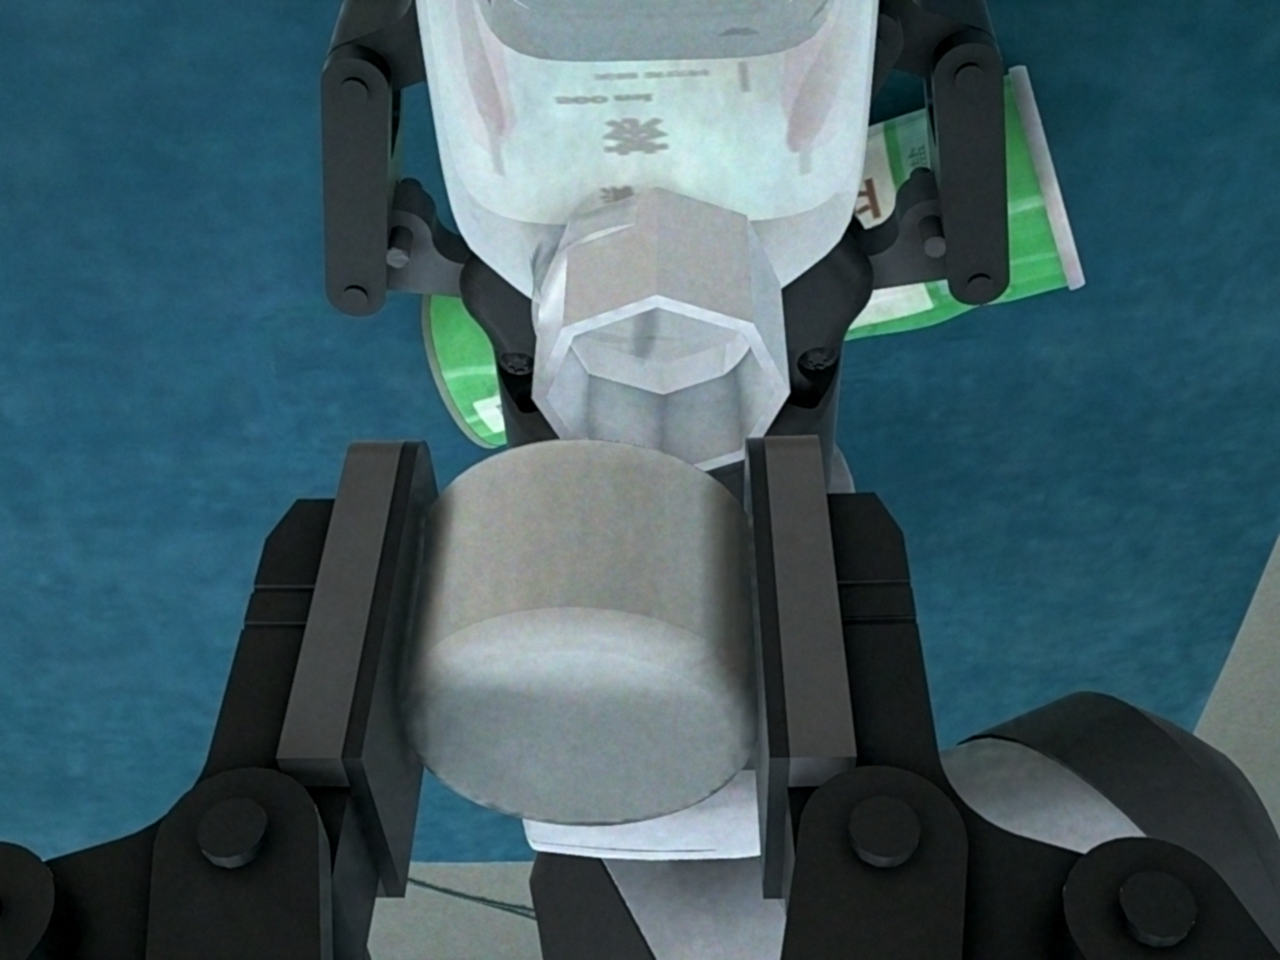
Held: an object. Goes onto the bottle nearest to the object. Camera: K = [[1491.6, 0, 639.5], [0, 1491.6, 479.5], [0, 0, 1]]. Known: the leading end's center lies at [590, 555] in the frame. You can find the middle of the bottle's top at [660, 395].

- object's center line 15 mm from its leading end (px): [583, 682]
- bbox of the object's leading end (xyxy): [422, 436, 758, 655]
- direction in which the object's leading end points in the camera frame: [0.02, -0.73, 0.69]
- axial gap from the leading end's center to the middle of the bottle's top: 18 mm
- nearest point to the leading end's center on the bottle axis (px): [659, 528]
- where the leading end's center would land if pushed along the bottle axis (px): [596, 422]

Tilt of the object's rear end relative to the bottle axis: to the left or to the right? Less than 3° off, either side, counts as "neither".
neither

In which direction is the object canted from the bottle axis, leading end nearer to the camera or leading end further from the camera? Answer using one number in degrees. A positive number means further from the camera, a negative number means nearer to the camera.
0.2

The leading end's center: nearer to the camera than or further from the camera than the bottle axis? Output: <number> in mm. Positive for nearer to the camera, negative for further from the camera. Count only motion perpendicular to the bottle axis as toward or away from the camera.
-4

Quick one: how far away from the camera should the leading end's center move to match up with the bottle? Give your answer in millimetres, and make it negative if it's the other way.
-4
